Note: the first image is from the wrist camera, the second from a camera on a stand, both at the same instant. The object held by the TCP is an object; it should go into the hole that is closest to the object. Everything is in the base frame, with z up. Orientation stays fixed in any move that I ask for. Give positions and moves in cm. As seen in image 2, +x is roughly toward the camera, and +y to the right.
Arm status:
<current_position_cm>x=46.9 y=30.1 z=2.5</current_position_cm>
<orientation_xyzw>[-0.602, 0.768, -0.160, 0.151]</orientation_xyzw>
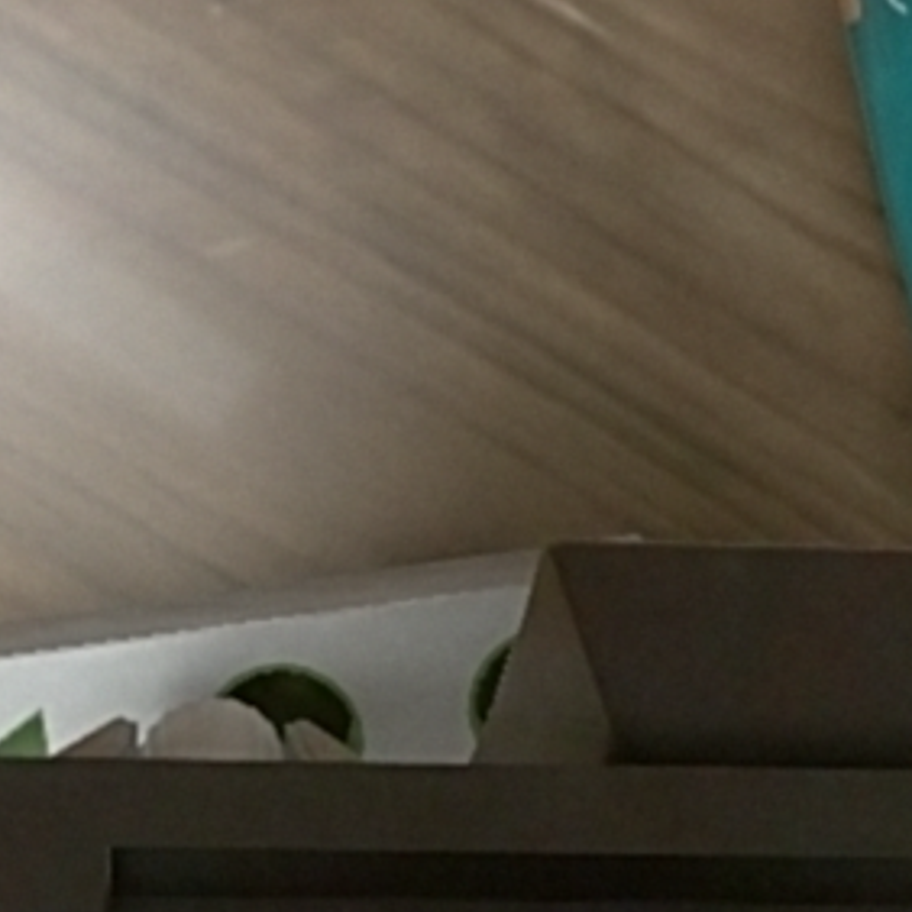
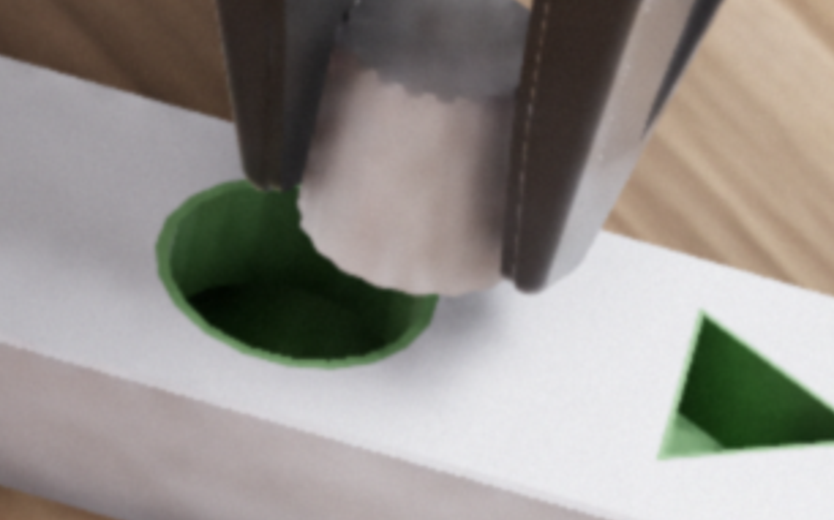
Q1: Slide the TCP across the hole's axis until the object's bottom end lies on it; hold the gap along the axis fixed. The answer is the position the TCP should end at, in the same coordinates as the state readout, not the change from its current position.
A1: x=46.6 y=29.3 z=2.5
